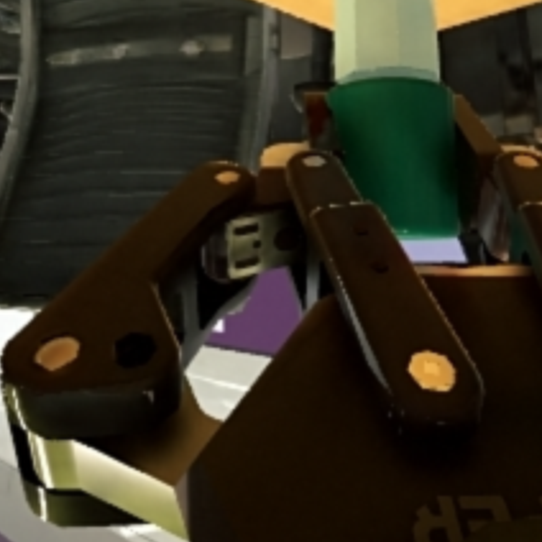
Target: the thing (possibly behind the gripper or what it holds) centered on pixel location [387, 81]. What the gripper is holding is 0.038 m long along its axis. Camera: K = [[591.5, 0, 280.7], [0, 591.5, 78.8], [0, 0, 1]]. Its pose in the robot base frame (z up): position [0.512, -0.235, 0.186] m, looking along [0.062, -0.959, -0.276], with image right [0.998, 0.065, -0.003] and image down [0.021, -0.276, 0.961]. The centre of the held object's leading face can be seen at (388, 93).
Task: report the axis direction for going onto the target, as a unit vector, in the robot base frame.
[0.00, 0.00, -1.00]

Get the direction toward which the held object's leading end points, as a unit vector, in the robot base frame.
[0.03, -0.01, -1.00]

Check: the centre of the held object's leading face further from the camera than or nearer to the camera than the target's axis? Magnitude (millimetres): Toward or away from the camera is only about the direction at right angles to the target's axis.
Hard to tell from this view: somewhere between 6 mm nearer and 5 mm further. I'd look again from closer, or from another side.
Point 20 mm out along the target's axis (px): (391, 153)
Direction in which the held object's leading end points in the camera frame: [0.03, -0.96, 0.29]
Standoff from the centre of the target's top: 4 mm
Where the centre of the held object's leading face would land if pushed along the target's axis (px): (387, 79)
